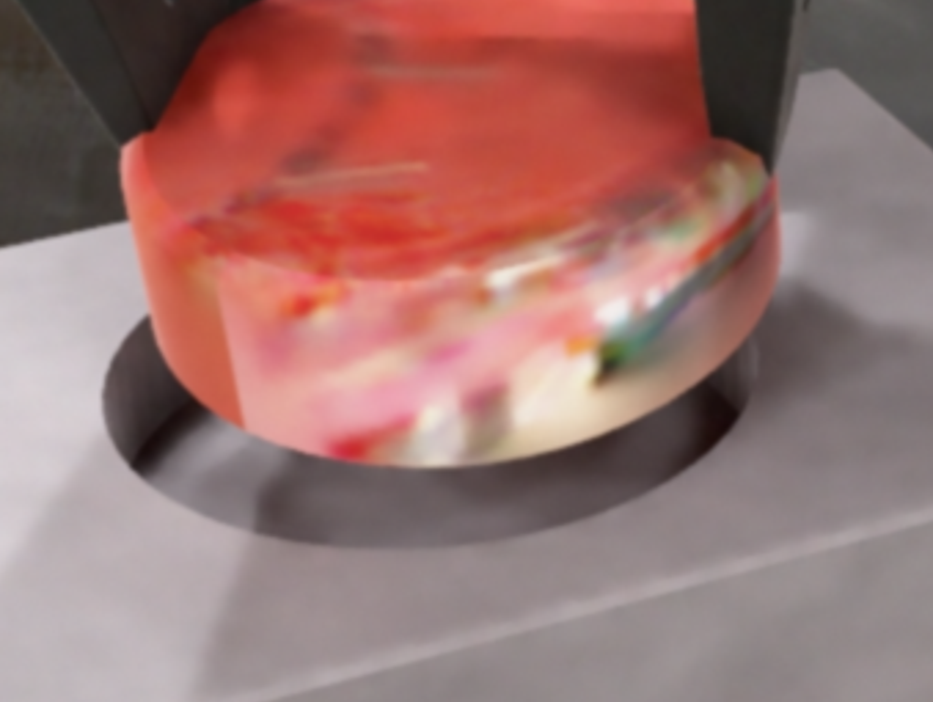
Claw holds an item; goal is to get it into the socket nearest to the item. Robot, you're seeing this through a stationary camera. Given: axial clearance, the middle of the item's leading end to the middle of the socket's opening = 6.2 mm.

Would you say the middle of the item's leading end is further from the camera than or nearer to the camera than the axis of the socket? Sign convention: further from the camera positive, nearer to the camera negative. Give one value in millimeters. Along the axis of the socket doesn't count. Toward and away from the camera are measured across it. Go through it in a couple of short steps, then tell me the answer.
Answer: Leading end at x=468, y=280, socket at x=430, y=365
Gap along the axis ≈ 6.2 mm
Pushed straight in, it lands at x=472, y=345
Its miss has a component of 16.8 px further from the camera
Scale that way ≈ 6.0 px/mm
Offset = 16.8 / 6.0 = 2.8 mm
So: 2.8
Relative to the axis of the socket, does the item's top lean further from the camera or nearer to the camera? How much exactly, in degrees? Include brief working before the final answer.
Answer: If it were straight, the item would be seen about 61° from end-on
It's seen about 54° from end-on
Its top leans 61 - 54 = 7° nearer to the camera, so its leading end points further from the camera
So: 7 degrees nearer
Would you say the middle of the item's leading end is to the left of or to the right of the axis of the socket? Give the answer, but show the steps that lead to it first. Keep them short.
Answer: Leading end at x=468, y=280, socket at x=430, y=365
Gap along the axis ≈ 6.2 mm
Pushed straight in, it lands at x=472, y=345
Its miss has a component of 43.3 px to the right
Scale that way ≈ 11.96 px/mm
Offset = 43.3 / 11.96 = 3.6 mm
So: right
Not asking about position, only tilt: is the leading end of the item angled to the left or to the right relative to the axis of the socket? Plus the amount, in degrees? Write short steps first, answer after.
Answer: Leading end at x=468, y=280
10 mm back along its center line: x=454, y=181
If it were straight, that would be at x=460, y=173
The difference has a component of 6.7 px to the left
At about 12.29 px/mm, that's 6.7 / 12.29 = 0.5 mm
Its top leans asin(0.5 / 10) = 3° that way, so its leading end points to the right
So: 3 degrees right
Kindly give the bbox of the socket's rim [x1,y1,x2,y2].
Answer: [102, 213, 757, 549]
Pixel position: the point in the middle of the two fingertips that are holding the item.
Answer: x=467, y=155
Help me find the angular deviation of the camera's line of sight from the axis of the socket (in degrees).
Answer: 60
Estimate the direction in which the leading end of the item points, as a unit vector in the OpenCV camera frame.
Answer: [0.09, 0.81, 0.58]
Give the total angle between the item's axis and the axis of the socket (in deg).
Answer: 8
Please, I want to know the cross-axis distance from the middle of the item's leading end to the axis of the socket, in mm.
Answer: 4.6
